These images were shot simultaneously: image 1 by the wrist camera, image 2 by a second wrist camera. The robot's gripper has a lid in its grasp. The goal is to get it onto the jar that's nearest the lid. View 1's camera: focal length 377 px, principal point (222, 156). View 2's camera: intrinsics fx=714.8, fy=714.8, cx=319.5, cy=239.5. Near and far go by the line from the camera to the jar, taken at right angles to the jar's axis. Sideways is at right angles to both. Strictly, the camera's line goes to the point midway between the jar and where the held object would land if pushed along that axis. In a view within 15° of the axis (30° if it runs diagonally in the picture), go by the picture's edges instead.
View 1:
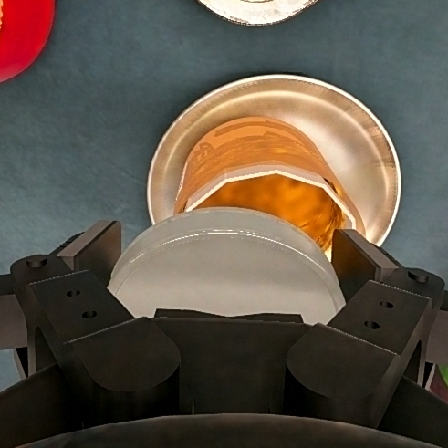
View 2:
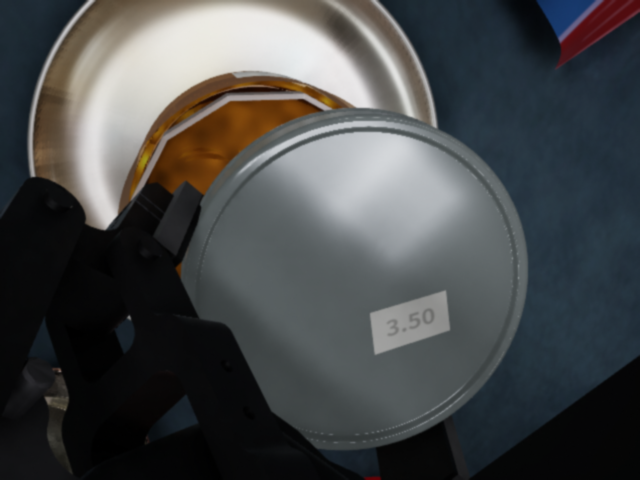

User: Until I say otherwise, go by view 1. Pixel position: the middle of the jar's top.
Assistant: (266, 255)
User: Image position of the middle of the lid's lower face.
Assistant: (223, 307)
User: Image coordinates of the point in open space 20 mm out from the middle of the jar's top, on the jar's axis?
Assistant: (271, 288)
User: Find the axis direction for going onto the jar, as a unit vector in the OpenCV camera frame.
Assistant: [0.01, -0.37, 0.93]
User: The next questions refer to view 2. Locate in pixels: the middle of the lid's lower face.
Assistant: (351, 276)
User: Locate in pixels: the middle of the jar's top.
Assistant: (271, 233)
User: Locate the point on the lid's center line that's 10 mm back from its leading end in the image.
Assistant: (360, 289)
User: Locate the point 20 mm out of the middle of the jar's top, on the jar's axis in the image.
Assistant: (280, 254)
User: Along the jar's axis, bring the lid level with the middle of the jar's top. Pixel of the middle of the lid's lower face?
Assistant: (334, 251)
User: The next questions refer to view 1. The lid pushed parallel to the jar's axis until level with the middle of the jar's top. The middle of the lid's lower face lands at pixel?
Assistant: (224, 268)
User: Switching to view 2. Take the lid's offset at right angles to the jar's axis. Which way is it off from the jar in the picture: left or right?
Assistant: Right
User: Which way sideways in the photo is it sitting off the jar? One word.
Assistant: right
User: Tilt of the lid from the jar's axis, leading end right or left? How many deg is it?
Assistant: 0°
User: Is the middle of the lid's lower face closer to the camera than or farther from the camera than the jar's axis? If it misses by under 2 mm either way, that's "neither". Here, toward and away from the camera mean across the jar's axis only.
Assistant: farther
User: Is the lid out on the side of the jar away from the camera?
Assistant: Yes
